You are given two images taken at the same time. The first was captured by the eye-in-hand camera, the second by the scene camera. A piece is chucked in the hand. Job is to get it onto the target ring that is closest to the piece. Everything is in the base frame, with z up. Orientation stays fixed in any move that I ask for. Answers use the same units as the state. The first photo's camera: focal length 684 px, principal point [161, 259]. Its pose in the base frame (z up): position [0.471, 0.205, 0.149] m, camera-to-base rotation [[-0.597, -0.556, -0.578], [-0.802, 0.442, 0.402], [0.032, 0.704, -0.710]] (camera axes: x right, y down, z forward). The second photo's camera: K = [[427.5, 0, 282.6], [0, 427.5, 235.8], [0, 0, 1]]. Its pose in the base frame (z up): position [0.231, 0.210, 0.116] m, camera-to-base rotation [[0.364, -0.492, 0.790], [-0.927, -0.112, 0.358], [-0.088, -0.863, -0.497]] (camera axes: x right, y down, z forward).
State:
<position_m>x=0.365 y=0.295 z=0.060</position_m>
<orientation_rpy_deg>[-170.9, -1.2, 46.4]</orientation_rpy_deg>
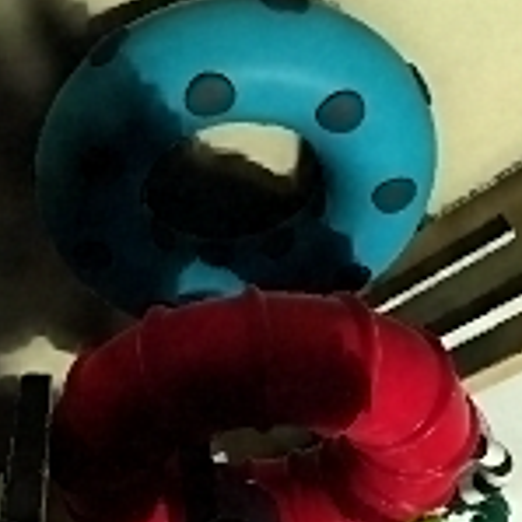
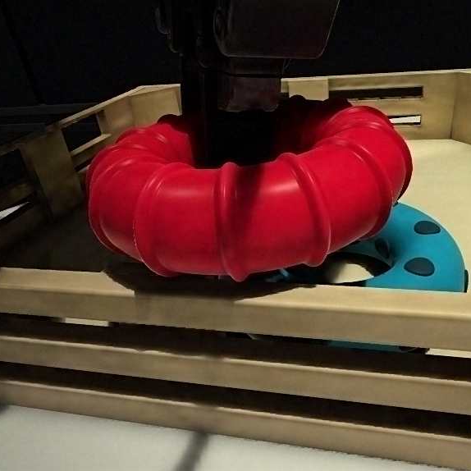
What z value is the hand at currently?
0.060 m
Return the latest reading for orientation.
[-170.9, -1.2, 46.4]
